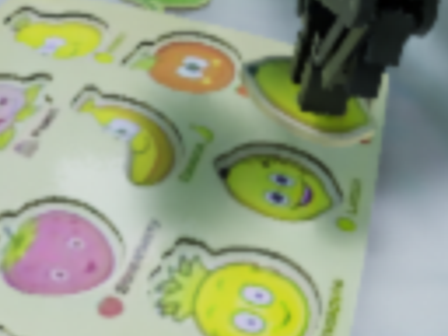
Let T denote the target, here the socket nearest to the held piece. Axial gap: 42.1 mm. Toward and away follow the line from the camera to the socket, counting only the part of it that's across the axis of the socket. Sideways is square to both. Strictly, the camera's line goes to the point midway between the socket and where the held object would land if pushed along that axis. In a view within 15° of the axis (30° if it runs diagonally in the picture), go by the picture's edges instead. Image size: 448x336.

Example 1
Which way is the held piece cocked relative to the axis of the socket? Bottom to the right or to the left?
Left

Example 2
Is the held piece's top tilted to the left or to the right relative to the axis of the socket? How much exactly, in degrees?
Right, 10°

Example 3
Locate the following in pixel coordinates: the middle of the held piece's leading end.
(307, 101)

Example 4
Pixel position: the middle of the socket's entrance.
(279, 178)

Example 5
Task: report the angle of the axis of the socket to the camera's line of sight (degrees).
49°

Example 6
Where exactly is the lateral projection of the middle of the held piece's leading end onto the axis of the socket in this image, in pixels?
(299, 101)

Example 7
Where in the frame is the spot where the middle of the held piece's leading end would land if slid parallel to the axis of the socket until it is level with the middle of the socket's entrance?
(286, 179)
